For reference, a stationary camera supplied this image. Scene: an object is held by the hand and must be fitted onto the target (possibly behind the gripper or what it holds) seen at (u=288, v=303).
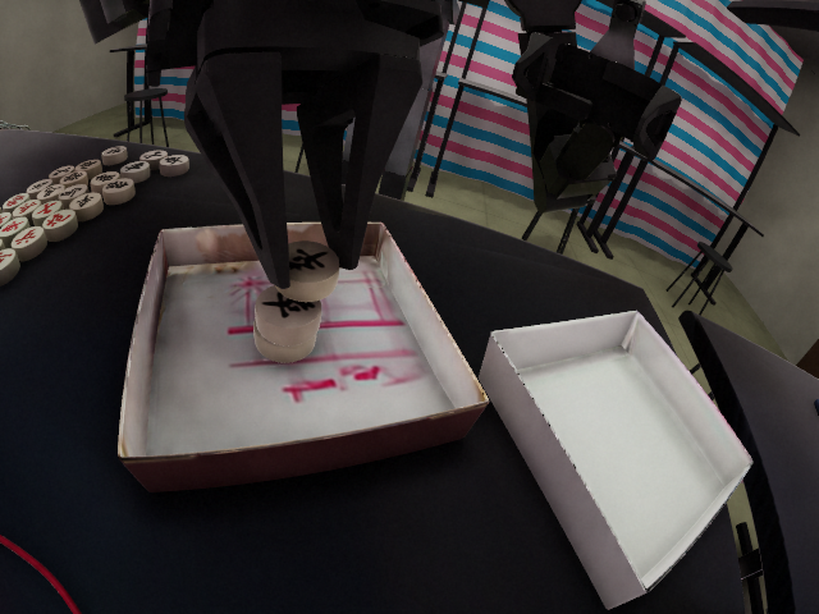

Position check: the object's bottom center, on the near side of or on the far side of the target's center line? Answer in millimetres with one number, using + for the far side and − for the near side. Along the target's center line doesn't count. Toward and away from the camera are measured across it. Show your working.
Bottom at (305, 279), target at (288, 303)
Gap along the axis ≈ 3.3 mm
Pushed straight on, it lands at (304, 286)
Its miss has a component of 18.1 px to the far side
Scale that way ≈ 1.62 px/mm
Offset = 18.1 / 1.62 = 11.2 mm
Answer: 11.2
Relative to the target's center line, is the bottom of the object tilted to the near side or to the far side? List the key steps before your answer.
If it were straight, the object would be seen about 52° from end-on
It's seen about 48° from end-on
Its rear end leans 52 - 48 = 4° to the near side, so its bottom points to the far side
Answer: Far side
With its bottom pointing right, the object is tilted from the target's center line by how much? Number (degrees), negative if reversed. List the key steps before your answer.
Bottom at (305, 279)
10 mm back along its center line: (306, 260)
If it were straight, that would be at (306, 259)
The difference has a component of 0.1 px left
At about 2.54 px/mm, that's 0.1 / 2.54 = 0.0 mm
Its rear end leans asin(0.0 / 10) = 0° that way
Answer: 0
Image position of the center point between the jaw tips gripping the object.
(314, 276)
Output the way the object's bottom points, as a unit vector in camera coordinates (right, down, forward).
[-0.25, 0.69, 0.68]
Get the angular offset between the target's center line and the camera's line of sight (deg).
48°
